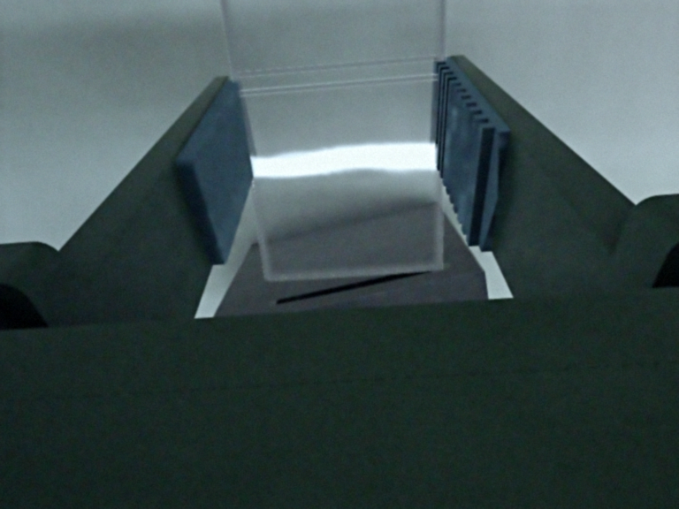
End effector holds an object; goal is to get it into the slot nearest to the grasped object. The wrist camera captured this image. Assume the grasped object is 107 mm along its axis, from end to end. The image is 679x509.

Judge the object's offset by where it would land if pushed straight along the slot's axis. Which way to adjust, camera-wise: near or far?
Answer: Far.
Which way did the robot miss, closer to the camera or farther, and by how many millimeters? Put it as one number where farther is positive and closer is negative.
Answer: -6.6 mm
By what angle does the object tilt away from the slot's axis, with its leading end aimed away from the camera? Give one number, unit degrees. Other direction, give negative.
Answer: 2.1
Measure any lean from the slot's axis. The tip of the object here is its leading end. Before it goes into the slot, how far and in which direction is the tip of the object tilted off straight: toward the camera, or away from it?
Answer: 2.1° away from the camera
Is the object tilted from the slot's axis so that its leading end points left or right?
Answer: Left
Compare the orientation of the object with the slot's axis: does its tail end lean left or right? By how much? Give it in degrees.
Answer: Right, 9.5°
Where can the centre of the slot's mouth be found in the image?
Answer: (357, 285)
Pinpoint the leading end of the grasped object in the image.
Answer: (353, 275)
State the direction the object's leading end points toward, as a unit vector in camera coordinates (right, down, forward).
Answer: [0.08, 0.91, 0.42]
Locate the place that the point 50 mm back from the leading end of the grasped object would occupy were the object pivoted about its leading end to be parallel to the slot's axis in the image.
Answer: (305, 97)
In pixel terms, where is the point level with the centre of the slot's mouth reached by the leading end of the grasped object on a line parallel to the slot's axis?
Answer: (358, 295)
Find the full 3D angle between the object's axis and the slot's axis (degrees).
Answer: 9.7°
